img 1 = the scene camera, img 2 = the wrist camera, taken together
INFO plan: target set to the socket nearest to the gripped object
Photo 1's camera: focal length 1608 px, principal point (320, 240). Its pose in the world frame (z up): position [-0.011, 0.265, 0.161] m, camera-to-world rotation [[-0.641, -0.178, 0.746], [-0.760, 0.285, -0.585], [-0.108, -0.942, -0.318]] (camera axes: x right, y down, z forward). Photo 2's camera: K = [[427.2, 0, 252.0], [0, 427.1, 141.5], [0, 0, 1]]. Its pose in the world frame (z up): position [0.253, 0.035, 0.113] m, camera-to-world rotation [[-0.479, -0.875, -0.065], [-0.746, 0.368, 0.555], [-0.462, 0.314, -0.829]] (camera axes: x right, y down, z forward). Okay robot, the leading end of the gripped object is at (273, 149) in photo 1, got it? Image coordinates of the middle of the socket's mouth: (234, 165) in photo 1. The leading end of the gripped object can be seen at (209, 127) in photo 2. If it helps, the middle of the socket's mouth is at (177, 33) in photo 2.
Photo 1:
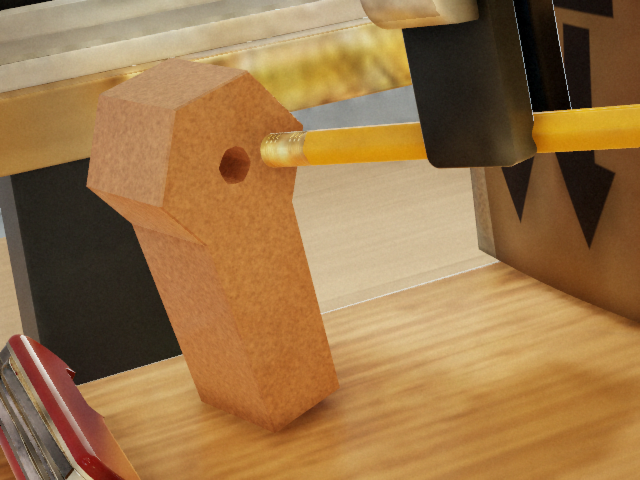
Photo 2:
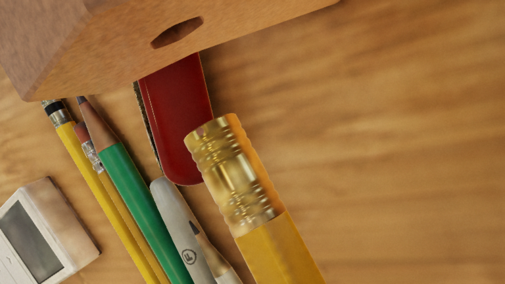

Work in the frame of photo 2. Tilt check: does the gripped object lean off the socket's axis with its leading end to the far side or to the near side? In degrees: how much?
Far side, 11°

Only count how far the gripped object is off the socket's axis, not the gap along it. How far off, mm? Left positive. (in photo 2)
2.2 mm

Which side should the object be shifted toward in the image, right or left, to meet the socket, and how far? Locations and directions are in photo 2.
Right, 2.2 mm

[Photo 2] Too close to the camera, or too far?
Too close.
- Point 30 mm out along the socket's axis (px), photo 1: (322, 186)
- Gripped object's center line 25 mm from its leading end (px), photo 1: (355, 144)
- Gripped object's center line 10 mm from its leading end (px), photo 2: (247, 198)
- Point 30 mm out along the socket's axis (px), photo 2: (283, 226)
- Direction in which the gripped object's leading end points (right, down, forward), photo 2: [-0.47, -0.87, 0.12]
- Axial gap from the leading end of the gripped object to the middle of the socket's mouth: 0.0131 m
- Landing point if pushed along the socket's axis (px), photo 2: (157, 33)
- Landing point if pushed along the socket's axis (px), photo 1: (235, 141)

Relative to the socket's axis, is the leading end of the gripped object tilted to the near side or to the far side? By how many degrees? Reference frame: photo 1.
Near side, 1°

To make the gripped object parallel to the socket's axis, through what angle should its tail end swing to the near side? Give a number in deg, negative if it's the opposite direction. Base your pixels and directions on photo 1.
1

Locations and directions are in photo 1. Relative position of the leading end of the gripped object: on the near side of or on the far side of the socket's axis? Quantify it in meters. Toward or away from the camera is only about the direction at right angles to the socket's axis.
Near side, 0.0012 m

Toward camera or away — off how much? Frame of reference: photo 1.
1.2 mm toward the camera.
